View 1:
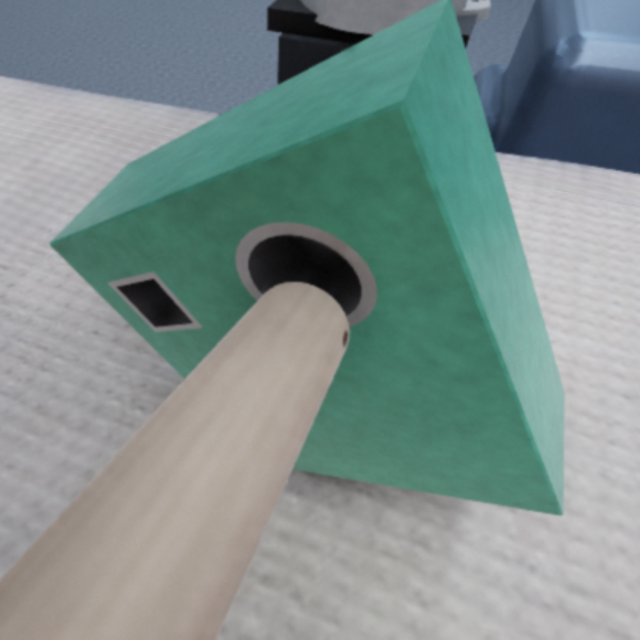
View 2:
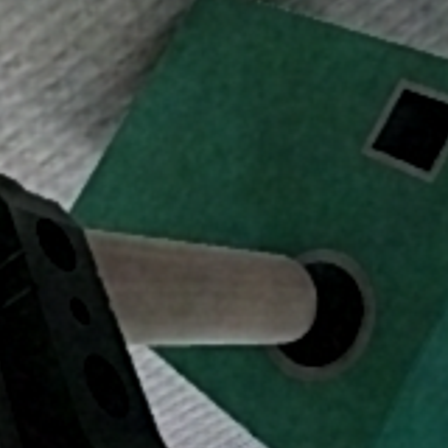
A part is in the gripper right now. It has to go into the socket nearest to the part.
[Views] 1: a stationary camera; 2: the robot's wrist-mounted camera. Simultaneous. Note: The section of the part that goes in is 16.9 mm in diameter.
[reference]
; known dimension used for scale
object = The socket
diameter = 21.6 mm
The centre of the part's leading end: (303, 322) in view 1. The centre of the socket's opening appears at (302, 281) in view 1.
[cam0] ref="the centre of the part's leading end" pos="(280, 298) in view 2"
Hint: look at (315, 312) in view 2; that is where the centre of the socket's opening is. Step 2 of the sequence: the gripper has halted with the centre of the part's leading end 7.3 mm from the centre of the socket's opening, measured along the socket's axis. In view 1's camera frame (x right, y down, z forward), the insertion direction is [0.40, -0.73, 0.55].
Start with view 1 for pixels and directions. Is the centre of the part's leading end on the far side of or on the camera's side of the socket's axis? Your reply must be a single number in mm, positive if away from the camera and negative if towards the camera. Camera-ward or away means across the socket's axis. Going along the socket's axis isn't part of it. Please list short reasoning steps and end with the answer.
View 1: leading end at (303, 322), socket at (302, 281)
View 2: leading end at (280, 298), socket at (315, 312)
Let g be the gap along the axis, d the offset away from view 1's camera, and s the offset to the right in view 1
s ≈ 3.2 mm
In view 1 it looks 6.4 mm out along the axis: 0.77 g + 0.64 d - 0.02 s = 6.4
In view 2 it looks 1.4 mm across the axis (down is positive): -0.7 d + 0.71 s = 1.4
Solving: g = 7.4 mm, d = 1.2 mm
=> 1.2
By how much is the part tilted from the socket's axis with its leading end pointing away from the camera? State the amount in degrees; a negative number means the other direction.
22
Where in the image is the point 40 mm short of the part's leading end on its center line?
(188, 496)
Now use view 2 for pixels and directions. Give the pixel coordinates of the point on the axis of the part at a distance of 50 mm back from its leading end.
(163, 291)
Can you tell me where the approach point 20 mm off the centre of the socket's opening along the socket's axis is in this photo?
(257, 275)
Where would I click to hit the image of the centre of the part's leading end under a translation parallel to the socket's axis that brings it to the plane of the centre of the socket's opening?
(301, 311)
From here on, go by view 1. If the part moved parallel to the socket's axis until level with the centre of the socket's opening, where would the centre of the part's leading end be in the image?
(316, 293)
